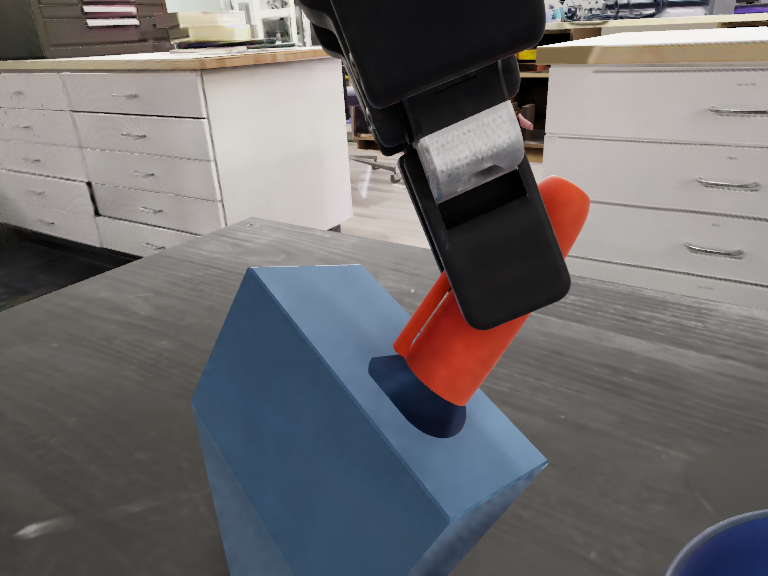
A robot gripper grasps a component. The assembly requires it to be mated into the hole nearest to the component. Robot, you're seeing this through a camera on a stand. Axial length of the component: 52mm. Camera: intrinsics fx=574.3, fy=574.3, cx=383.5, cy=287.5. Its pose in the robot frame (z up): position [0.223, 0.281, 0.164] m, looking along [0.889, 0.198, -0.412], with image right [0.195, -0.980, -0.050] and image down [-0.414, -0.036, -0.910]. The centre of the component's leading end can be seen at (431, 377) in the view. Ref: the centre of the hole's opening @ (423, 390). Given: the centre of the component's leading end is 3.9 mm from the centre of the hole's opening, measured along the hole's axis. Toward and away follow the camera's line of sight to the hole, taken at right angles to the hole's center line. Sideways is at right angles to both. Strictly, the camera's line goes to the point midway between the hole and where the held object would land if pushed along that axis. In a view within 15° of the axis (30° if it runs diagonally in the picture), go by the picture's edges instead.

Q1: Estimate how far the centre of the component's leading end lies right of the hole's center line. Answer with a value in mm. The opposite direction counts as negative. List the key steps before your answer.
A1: Leading end at (431, 377), hole at (423, 390)
Gap along the axis ≈ 3.9 mm
Pushed straight in, it lands at (423, 389)
Its miss has a component of 0.9 px left
Scale that way ≈ 4.44 px/mm
Offset = 0.9 / 4.44 = 0.2 mm
Final answer: -0.2
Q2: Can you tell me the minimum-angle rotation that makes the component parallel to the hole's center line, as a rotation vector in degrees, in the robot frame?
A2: [-5, -16, -9]
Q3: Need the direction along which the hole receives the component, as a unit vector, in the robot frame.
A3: [-0.01, 0.50, -0.87]
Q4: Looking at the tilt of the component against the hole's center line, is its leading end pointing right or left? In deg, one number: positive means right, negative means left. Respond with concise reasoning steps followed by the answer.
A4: Leading end at (431, 377)
50 mm back along its center line: (565, 190)
If it were straight, that would be at (561, 188)
The difference has a component of 5.4 px right
At about 5.07 px/mm, that's 5.4 / 5.07 = 1.1 mm
Its back end leans asin(1.1 / 50) = 1° that way, so its leading end points left
Final answer: -1
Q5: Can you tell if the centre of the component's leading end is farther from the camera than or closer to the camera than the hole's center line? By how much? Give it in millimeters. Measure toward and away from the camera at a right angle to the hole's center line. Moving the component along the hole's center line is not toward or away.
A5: 0.3 mm farther
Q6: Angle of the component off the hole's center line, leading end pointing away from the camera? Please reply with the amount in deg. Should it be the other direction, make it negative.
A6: -19
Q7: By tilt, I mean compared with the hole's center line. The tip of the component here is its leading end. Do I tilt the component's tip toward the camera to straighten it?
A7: No.
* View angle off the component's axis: 77 degrees
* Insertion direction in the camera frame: [-0.45, 0.78, 0.45]
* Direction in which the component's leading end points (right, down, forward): [-0.56, 0.82, 0.14]
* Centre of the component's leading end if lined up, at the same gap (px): (431, 378)
